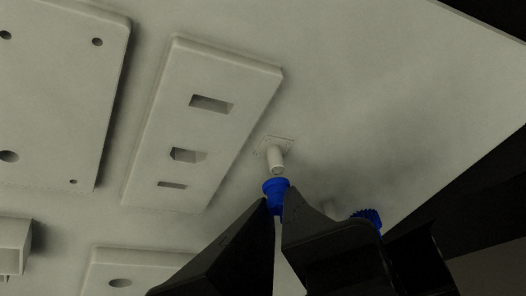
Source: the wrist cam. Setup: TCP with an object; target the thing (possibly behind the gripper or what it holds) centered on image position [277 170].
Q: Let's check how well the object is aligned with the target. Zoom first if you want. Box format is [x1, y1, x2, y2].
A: [240, 140, 340, 240]
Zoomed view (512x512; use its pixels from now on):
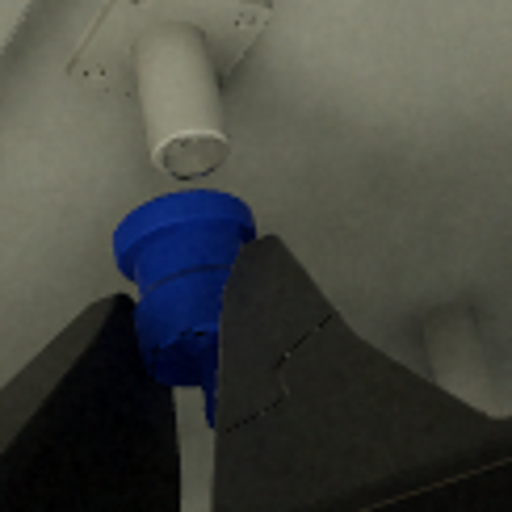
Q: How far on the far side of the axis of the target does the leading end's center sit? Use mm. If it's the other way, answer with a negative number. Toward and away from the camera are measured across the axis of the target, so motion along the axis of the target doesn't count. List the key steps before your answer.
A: Leading end at (181, 225), target at (191, 156)
Gap along the axis ≈ 8.1 mm
Pushed straight on, it lands at (169, 162)
Its miss has a component of 1.7 px away from the camera
Scale that way ≈ 5.74 px/mm
Offset = 1.7 / 5.74 = 0.3 mm
Answer: 0.3
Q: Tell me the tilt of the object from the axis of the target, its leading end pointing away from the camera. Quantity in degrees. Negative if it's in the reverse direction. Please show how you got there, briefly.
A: If it were straight, the object would be seen about 55° from end-on
It's seen about 61° from end-on
Its tail end leans 61 - 55 = 6° away from the camera, so its leading end points toward the camera
Answer: -6
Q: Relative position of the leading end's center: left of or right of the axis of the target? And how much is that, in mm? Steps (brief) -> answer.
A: Leading end at (181, 225), target at (191, 156)
Gap along the axis ≈ 8.1 mm
Pushed straight on, it lands at (169, 162)
Its miss has a component of 23.3 px left
Scale that way ≈ 9.63 px/mm
Offset = 23.3 / 9.63 = 2.4 mm
Answer: left, 2.4 mm
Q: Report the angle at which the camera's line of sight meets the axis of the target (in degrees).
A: 53°
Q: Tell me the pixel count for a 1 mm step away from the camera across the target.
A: 5.7
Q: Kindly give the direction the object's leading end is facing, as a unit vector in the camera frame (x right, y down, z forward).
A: [-0.18, -0.80, 0.57]
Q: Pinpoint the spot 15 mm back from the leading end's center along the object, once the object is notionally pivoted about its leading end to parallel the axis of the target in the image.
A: (205, 352)
